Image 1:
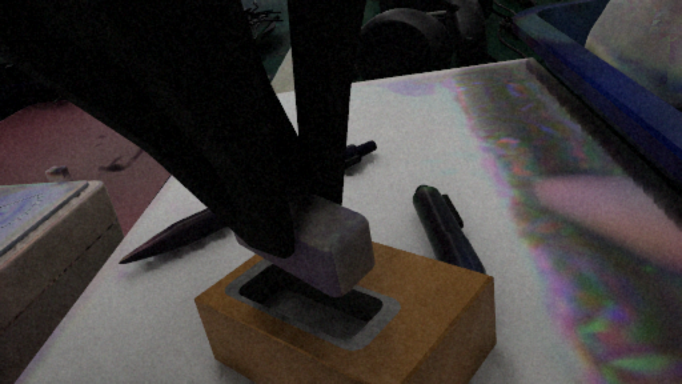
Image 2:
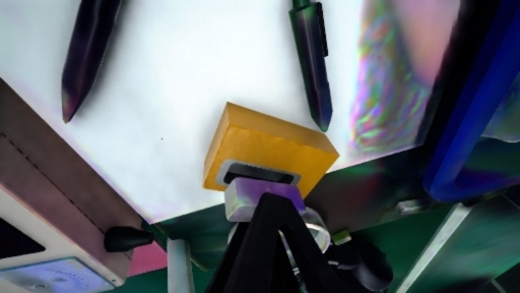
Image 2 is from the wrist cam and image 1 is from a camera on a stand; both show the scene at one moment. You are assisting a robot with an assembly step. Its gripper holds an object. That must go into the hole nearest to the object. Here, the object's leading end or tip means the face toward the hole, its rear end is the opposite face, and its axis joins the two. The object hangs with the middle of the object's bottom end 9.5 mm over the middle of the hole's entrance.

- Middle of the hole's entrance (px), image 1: [307, 296]
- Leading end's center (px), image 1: [304, 255]
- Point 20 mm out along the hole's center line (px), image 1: [291, 229]
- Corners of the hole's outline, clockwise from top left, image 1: [233, 292], [275, 260], [388, 302], [347, 343]
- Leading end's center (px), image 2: [262, 187]
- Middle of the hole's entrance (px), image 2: [259, 179]
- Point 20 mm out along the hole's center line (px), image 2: [266, 209]
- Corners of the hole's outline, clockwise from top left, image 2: [231, 161], [296, 175], [283, 193], [221, 182]
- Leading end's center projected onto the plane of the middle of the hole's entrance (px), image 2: [259, 173]
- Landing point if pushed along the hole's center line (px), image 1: [310, 285]
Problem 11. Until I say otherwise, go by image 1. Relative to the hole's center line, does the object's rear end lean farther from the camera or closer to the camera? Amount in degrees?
Closer, 9 deg
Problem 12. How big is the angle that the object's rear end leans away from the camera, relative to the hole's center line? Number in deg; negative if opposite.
-9
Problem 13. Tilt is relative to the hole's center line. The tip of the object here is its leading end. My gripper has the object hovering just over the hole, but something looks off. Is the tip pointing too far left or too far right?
Too far right.
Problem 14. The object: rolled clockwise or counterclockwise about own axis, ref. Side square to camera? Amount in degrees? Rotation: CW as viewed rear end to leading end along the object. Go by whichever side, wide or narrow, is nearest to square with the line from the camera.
Counterclockwise, 35 deg
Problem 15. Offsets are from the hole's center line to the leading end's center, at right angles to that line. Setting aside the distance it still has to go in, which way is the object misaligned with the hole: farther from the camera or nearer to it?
Farther
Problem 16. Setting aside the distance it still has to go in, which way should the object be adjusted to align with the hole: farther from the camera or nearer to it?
Nearer
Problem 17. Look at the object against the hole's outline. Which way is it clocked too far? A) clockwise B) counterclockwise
A
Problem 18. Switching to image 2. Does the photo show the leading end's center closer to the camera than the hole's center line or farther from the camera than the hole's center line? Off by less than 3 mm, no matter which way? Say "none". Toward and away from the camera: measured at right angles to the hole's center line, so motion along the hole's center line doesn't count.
Closer
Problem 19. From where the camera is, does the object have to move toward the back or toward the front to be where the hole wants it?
back
